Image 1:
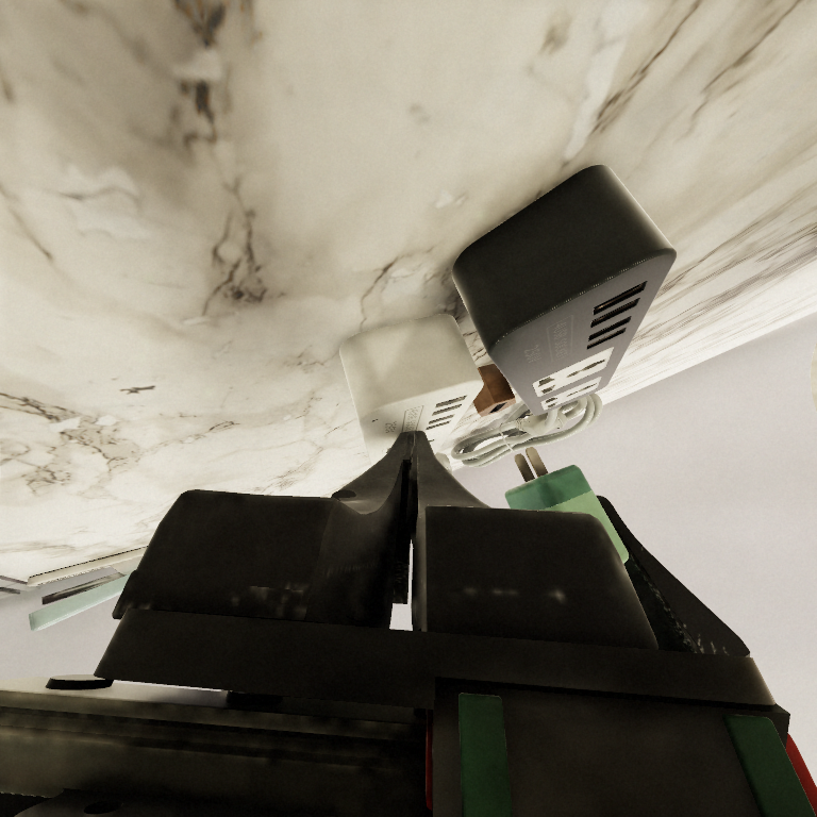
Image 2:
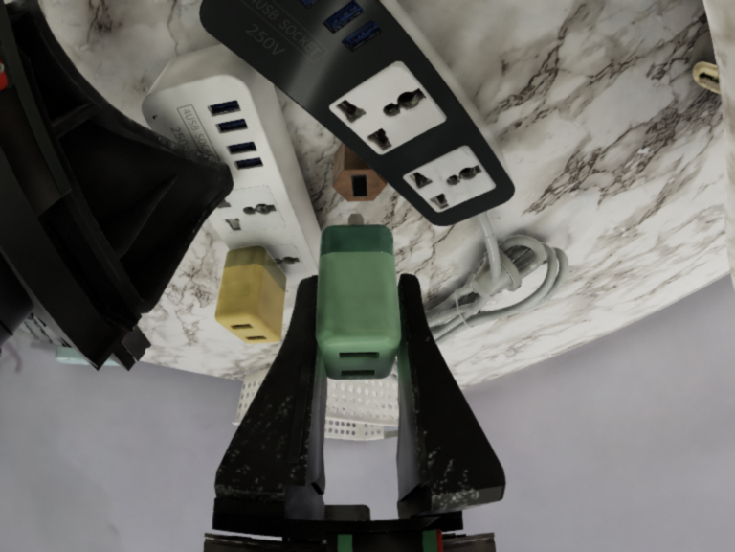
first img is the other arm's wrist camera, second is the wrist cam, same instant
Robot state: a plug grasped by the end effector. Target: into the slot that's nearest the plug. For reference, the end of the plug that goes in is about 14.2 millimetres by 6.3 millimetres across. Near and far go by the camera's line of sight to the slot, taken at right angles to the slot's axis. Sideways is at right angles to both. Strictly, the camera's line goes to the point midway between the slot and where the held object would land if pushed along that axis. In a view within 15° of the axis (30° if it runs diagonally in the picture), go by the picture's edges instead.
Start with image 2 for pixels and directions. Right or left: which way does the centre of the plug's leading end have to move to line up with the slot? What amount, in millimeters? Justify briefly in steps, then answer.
Leading end at (355, 224), slot at (359, 186)
Gap along the axis ≈ 29.7 mm
Pushed straight in, it lands at (356, 174)
Its miss has a component of 3.5 px left
Scale that way ≈ 2.08 px/mm
Offset = 3.5 / 2.08 = 1.7 mm
Final answer: Right, 1.7 mm
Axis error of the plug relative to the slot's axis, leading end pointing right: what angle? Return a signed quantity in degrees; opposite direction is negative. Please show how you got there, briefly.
Leading end at (355, 224)
50 mm back along its center line: (357, 332)
If it were straight, that would be at (355, 335)
The difference has a component of 2.2 px right
At about 2.79 px/mm, that's 2.2 / 2.79 = 0.8 mm
Its tail end leans asin(0.8 / 50) = 1° that way, so its leading end points left
Final answer: -1
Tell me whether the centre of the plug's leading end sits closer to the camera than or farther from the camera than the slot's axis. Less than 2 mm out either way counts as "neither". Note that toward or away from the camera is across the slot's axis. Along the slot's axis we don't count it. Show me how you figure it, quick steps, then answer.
Image 2: leading end at (355, 224), slot at (359, 186)
Image 1: leading end at (522, 451), slot at (497, 408)
Let g be the gap along the axis, d the offset away from image 2's camera, and s the offset to the right in image 2
s ≈ -1.7 mm
In image 2 it looks 16.1 mm out along the axis: 0.73 g + 0.68 d = 16.1
In image 1 it looks 27.3 mm out along the axis: 0.98 g + 0.18 d + 0.12 s = 27.3
Solving: g = 29.5 mm, d = -8.0 mm
Final answer: Closer
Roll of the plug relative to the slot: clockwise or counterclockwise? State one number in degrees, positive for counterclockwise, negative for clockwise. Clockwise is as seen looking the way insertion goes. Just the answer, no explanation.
-4
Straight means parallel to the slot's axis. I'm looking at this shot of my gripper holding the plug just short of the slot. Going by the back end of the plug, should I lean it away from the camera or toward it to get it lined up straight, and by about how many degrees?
Away from the camera, 3°
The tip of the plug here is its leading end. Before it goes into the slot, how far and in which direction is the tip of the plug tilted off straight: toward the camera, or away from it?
3° away from the camera
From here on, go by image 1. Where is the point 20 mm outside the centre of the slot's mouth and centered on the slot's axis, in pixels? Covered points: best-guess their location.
(511, 438)
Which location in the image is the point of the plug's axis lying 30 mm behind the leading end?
(549, 504)
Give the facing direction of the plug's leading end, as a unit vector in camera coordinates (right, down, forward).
[-0.34, -0.87, 0.35]
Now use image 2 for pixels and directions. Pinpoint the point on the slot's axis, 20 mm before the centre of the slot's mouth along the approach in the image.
(359, 218)
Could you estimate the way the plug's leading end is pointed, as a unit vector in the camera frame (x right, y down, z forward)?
[-0.03, -0.84, 0.54]
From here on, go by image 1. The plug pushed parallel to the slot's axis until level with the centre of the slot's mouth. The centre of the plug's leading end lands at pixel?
(501, 403)
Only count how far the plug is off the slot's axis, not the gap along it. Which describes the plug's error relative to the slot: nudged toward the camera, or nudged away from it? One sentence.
It's nudged toward the camera.
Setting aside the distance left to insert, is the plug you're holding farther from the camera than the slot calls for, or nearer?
Nearer
